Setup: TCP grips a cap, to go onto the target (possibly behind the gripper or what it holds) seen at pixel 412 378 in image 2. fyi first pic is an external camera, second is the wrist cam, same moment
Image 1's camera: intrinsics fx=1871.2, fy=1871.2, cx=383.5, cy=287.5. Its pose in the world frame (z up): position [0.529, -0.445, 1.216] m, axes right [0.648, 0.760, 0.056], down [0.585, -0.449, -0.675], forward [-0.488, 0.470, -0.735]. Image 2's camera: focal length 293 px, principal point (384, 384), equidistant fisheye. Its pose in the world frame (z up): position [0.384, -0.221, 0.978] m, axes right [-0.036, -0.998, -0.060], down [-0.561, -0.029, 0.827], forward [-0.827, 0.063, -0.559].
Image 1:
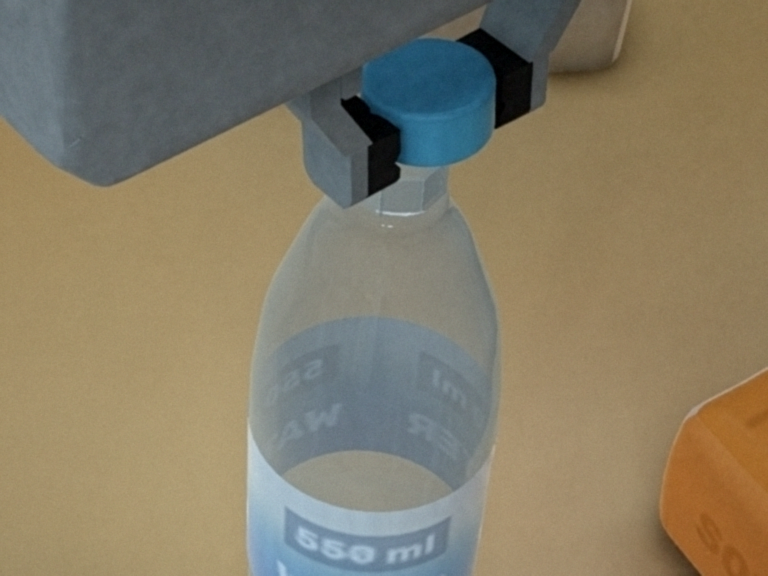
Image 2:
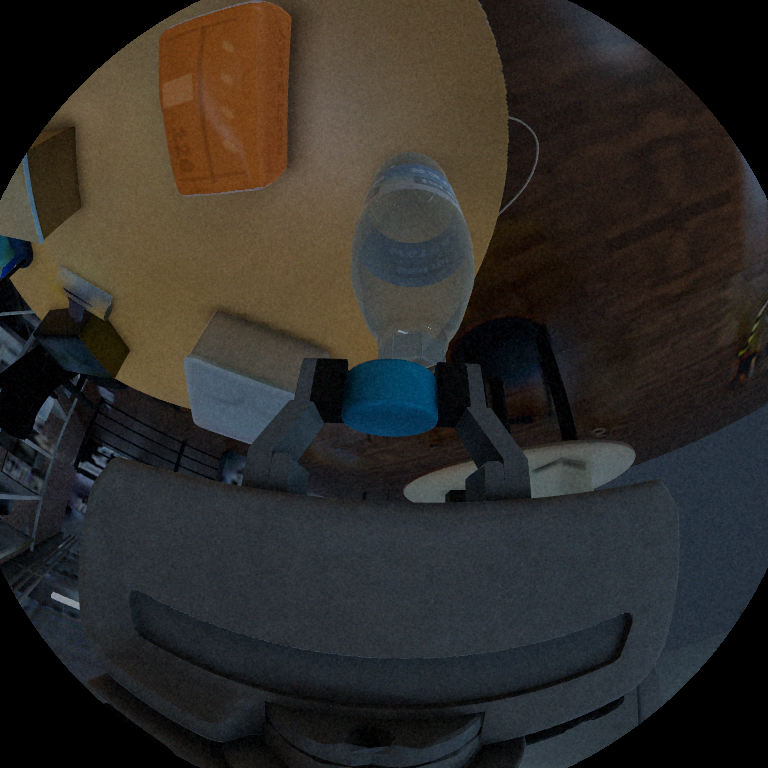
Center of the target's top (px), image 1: (396, 145)
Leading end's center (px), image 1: (427, 127)
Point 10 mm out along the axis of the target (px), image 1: (399, 113)
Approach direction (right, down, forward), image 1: [-0.06, 0.68, 0.74]
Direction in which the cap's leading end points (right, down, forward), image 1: [0.02, 0.73, 0.68]
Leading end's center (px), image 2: (391, 381)
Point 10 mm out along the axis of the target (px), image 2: (412, 402)
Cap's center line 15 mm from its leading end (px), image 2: (389, 423)
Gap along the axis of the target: 3.2 mm
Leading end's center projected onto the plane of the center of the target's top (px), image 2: (391, 373)
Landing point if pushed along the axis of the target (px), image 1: (426, 137)
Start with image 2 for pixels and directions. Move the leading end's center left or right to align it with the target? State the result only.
Right
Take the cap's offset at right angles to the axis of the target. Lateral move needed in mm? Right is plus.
7.4 mm
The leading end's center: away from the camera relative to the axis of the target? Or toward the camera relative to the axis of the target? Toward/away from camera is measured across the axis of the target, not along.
Toward
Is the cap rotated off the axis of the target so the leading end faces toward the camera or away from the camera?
Toward
